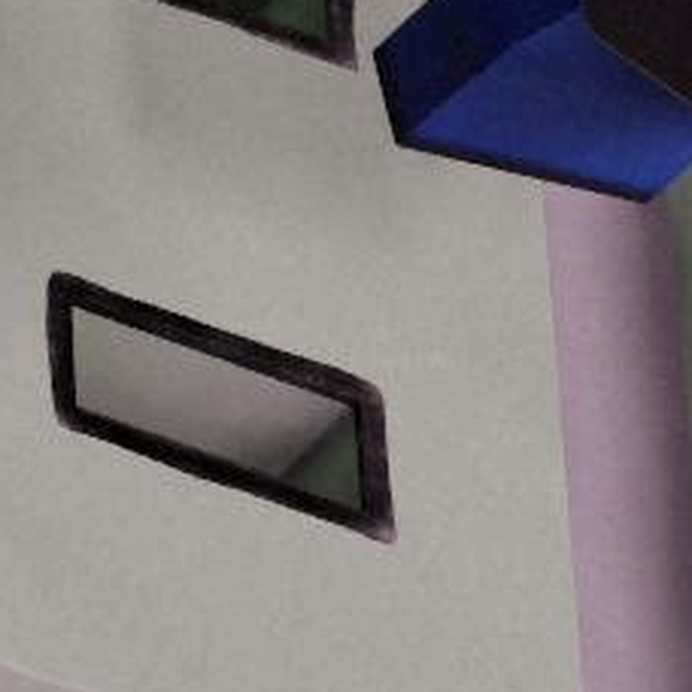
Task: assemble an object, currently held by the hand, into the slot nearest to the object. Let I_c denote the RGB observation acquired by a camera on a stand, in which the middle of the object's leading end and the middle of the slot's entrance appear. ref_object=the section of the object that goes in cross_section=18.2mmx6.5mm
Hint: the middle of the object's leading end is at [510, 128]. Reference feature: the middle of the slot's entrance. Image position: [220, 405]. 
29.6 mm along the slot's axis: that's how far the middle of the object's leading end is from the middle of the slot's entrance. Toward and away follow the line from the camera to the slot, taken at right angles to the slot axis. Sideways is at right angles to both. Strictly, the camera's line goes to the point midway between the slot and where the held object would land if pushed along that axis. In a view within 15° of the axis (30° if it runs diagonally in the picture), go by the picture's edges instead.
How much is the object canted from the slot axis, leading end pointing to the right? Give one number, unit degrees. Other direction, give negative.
-3
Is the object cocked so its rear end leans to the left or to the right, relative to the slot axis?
Right
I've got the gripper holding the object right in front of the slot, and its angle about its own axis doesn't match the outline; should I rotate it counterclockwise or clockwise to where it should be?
Rotate it 11° clockwise.
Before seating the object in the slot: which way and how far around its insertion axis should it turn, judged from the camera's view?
clockwise 11°
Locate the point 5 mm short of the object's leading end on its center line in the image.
[563, 79]
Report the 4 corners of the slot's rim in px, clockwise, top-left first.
[69, 294], [361, 399], [369, 515], [75, 411]
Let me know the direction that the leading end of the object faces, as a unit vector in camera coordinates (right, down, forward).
[-0.56, 0.50, 0.66]
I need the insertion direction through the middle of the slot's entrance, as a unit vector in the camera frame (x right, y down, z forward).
[-0.52, 0.52, 0.68]
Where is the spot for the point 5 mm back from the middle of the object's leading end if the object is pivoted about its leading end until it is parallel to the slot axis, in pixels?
[559, 77]
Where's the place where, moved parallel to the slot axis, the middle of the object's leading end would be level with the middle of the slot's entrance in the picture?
[228, 412]
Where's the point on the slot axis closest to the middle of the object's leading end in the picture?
[501, 120]
